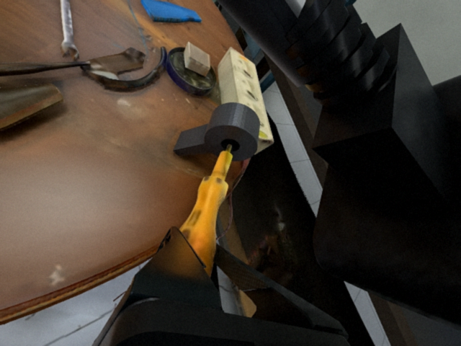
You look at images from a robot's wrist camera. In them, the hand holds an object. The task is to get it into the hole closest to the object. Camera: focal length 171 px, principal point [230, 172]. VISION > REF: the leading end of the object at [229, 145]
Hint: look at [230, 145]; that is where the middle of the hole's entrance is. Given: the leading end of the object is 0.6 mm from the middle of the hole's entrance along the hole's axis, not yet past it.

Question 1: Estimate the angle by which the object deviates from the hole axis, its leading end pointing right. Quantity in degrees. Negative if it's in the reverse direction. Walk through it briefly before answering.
Leading end at [229, 145]
50 mm back along its center line: [212, 194]
If it were straight, that would be at [218, 195]
The difference has a component of 6.6 px left
At about 1.32 px/mm, that's 6.6 / 1.32 = 5.0 mm
Its tail end leans asin(5.0 / 50) = 6° that way, so its leading end points right
Answer: 6
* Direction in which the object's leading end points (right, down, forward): [0.27, -0.82, 0.51]
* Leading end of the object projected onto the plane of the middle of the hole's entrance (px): [229, 145]
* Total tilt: 6°
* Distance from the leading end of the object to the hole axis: 0.3 mm
